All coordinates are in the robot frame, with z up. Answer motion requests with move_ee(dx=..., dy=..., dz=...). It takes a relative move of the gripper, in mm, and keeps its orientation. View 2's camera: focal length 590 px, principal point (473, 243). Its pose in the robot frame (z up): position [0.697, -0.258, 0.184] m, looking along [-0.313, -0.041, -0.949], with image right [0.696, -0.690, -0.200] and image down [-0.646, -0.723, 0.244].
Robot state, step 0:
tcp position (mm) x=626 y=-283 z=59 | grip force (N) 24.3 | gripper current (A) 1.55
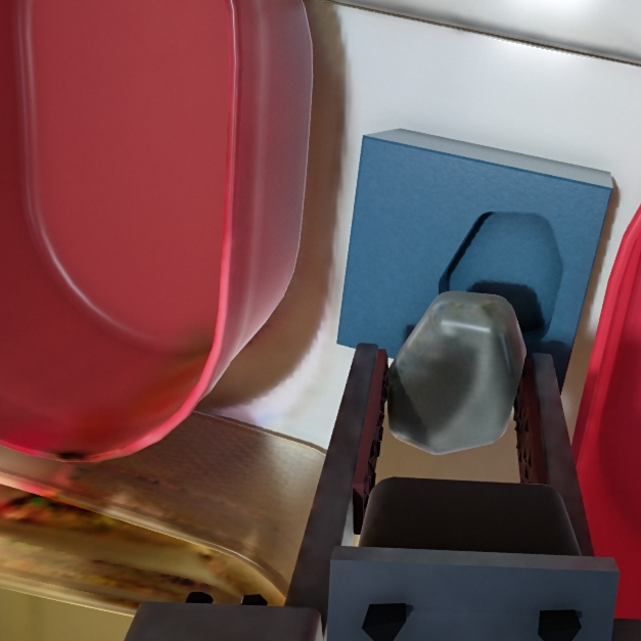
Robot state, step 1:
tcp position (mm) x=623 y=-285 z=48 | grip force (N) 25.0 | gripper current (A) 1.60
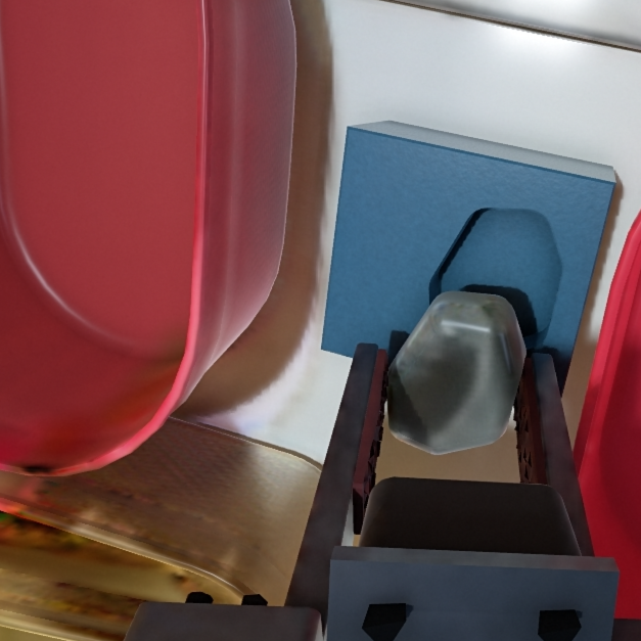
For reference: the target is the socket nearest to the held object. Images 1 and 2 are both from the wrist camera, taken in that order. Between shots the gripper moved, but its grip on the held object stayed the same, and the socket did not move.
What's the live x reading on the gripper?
623 mm
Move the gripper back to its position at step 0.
move_ee(dx=3, dy=2, dz=11)
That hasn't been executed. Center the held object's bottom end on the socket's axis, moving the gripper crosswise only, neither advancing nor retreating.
move_ee(dx=19, dy=8, dz=0)
